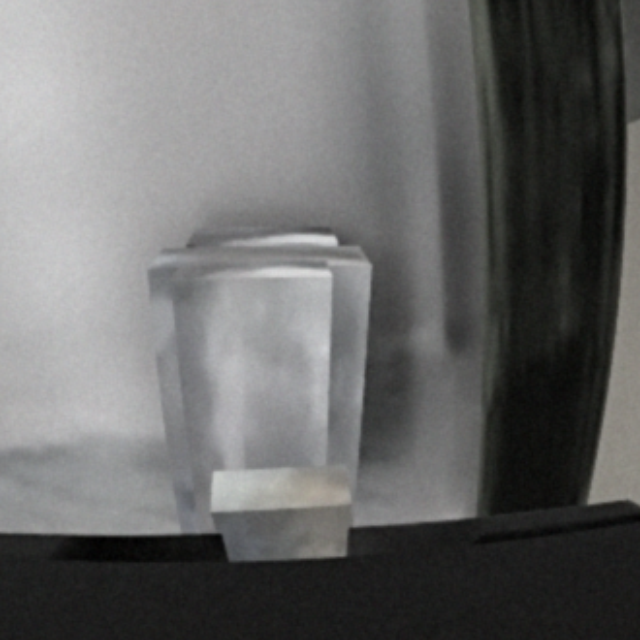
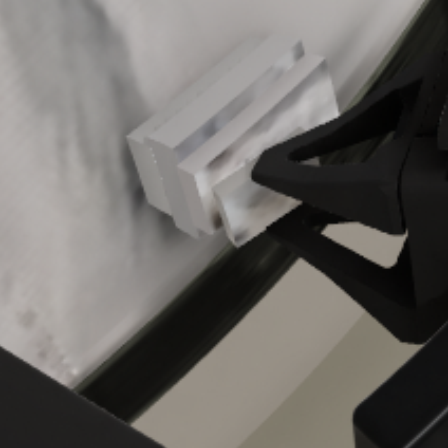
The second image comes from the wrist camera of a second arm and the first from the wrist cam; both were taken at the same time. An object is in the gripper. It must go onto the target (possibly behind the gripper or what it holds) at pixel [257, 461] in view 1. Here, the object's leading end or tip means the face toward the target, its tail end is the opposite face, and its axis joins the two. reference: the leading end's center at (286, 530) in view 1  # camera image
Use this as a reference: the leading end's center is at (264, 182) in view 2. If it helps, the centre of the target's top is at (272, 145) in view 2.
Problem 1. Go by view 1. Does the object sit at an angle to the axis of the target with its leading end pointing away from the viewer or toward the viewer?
Toward
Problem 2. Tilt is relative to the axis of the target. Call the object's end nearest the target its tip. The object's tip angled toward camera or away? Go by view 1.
toward
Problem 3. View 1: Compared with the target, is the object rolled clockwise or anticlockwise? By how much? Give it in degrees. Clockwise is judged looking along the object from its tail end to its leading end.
Anticlockwise, 3 degrees
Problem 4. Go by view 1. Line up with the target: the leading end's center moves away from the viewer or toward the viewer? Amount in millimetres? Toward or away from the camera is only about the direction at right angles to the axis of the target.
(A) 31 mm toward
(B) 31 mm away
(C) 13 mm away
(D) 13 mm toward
D
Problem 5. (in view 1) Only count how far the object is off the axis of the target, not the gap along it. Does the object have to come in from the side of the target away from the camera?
Yes
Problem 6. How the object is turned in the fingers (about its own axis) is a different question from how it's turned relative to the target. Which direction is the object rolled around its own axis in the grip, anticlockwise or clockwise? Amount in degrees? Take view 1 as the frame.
Anticlockwise, 1 degree
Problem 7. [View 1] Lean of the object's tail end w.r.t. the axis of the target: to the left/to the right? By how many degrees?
0 degrees
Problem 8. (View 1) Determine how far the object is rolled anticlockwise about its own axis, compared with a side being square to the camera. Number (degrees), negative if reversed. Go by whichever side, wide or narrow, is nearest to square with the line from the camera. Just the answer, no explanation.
3
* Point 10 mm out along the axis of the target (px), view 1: (257, 491)
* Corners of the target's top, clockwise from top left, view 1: (169, 279), (333, 275), (323, 585), (208, 588)
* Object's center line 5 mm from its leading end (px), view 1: (287, 550)
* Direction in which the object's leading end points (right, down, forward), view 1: [-0.09, -0.69, 0.72]
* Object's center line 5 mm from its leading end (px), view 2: (270, 188)
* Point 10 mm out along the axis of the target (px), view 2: (289, 152)
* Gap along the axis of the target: 7 mm
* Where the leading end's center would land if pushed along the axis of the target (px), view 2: (253, 177)
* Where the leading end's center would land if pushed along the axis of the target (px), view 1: (285, 509)
